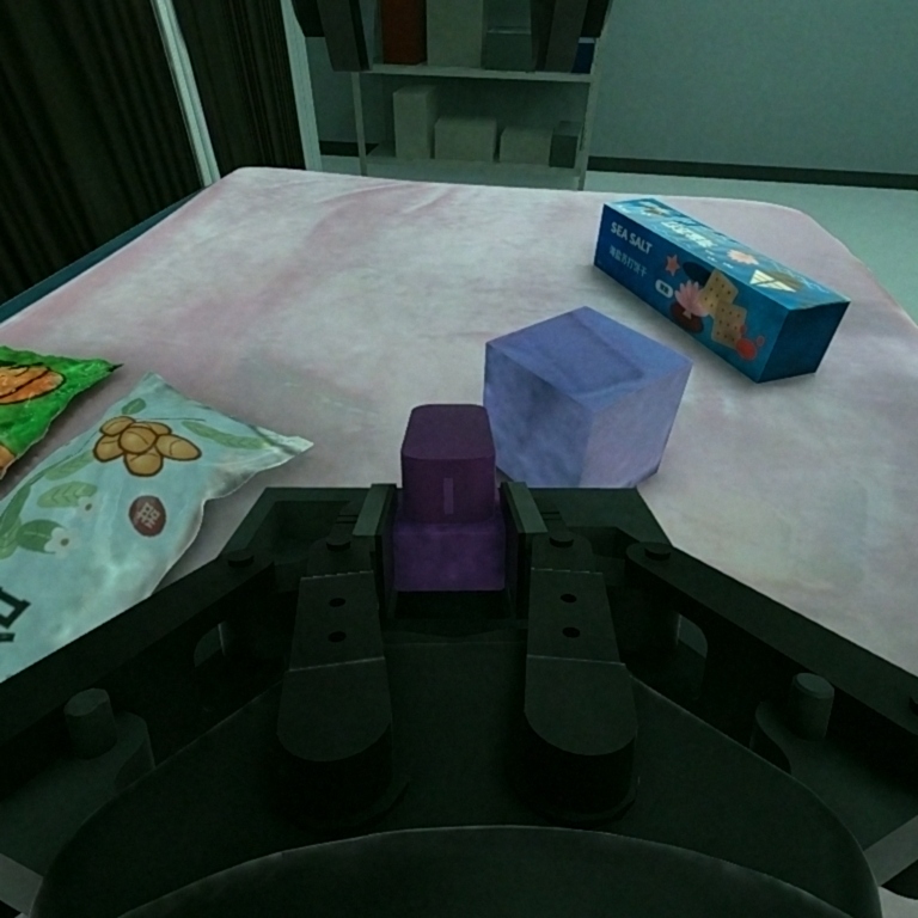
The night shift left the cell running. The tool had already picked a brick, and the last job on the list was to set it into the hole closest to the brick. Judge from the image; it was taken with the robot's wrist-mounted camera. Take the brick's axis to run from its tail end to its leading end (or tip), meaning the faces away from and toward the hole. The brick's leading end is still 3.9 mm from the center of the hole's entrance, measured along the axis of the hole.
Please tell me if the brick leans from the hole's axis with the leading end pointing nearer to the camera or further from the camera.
nearer

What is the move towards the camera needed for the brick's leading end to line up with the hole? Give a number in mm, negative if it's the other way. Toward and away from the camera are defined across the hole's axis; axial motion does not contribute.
2

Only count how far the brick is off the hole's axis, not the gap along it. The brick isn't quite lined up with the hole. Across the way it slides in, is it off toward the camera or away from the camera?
away

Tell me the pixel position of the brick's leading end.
(450, 536)

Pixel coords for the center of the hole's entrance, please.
(449, 549)

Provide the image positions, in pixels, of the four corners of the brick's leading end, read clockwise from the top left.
(410, 497), (490, 496), (504, 590), (393, 591)

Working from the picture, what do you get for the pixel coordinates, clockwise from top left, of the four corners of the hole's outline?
(405, 500), (496, 500), (511, 618), (382, 618)

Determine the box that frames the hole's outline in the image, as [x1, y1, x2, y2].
[382, 500, 511, 618]

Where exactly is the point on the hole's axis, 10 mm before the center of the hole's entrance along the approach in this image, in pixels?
(449, 522)

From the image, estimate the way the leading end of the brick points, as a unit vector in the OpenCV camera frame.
[0.01, 0.94, 0.34]

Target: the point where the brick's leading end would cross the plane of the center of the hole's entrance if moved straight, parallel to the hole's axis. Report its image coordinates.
(450, 546)

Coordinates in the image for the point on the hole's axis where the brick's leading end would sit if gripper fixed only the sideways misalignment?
(449, 539)

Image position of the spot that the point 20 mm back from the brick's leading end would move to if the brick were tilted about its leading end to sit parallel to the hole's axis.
(449, 480)

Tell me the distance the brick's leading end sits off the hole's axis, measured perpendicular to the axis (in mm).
2
